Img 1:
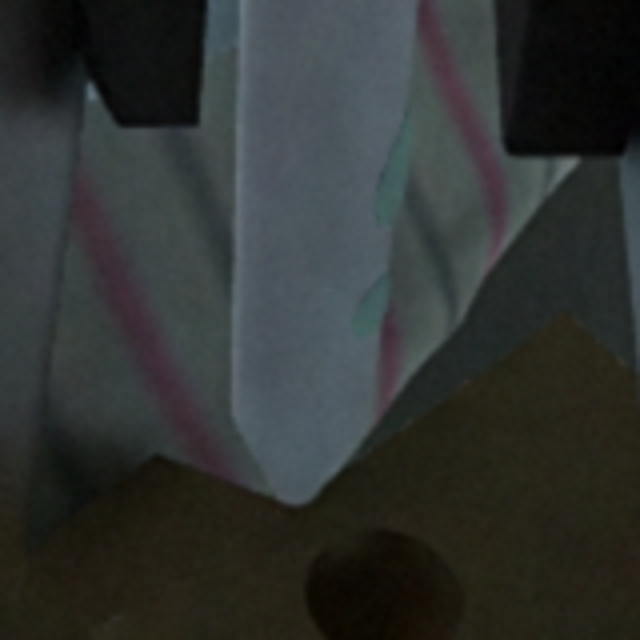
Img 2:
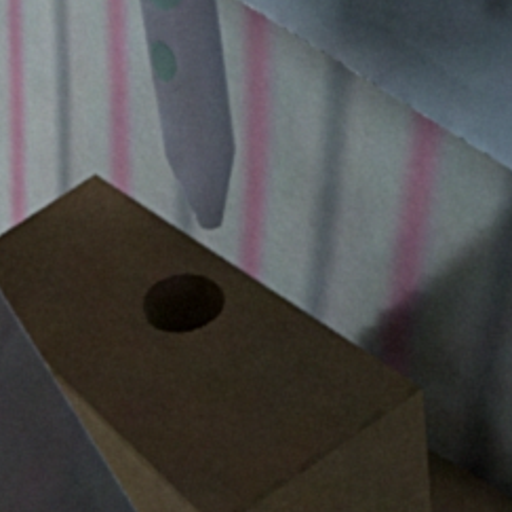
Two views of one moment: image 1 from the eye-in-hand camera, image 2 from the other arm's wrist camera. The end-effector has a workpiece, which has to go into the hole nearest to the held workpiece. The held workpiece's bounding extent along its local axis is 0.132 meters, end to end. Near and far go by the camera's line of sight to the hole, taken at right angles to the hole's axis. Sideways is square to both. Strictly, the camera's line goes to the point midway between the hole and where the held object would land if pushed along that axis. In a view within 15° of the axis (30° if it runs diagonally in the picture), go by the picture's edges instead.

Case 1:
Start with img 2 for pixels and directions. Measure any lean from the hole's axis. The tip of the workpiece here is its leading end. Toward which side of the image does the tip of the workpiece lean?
Left
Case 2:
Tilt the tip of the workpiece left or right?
Right
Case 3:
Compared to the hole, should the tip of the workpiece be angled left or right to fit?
Right.
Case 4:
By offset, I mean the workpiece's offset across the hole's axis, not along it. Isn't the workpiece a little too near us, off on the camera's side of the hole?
No
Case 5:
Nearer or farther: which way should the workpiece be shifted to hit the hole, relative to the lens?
Nearer
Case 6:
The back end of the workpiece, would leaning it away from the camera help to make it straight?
No
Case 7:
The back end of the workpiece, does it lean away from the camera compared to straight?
Yes
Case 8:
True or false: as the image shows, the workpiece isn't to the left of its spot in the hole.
True
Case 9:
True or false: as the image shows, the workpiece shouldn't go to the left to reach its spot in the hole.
False
